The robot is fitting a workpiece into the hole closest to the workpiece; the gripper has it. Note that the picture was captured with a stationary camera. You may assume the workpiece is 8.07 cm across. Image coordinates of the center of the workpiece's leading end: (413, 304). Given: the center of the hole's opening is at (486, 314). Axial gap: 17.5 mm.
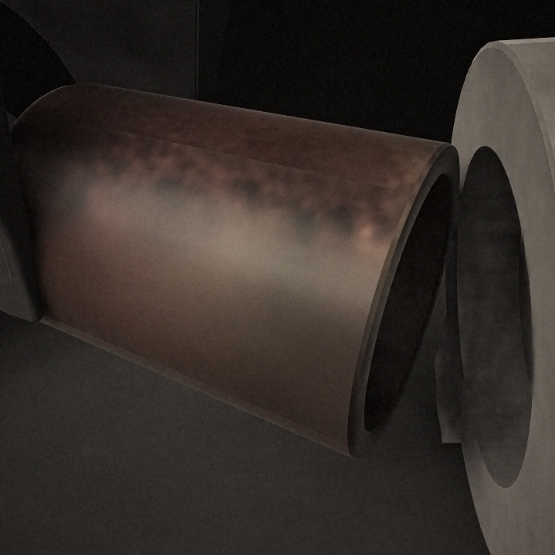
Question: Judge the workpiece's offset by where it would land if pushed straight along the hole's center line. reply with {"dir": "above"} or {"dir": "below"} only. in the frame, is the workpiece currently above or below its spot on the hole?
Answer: {"dir": "above"}
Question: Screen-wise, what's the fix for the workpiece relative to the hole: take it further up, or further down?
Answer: Take it further down on the screen.
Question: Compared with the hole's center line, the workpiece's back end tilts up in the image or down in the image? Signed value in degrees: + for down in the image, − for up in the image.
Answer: -19
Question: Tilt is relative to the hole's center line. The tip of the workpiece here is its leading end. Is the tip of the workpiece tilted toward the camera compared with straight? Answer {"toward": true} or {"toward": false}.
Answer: {"toward": true}
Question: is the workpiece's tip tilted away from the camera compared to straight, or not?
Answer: no
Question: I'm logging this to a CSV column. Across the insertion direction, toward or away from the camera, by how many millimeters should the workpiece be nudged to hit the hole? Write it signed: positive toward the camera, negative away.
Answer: 1.9
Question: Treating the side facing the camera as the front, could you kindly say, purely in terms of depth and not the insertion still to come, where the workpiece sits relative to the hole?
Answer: Behind it
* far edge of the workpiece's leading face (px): (431, 316)
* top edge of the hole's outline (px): (476, 150)
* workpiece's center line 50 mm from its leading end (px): (237, 252)
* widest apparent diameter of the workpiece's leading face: 329 px
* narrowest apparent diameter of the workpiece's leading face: 54 px
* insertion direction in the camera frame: [1.00, -0.05, -0.05]
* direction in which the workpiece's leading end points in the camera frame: [0.91, 0.27, -0.32]
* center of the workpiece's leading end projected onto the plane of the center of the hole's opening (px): (483, 301)
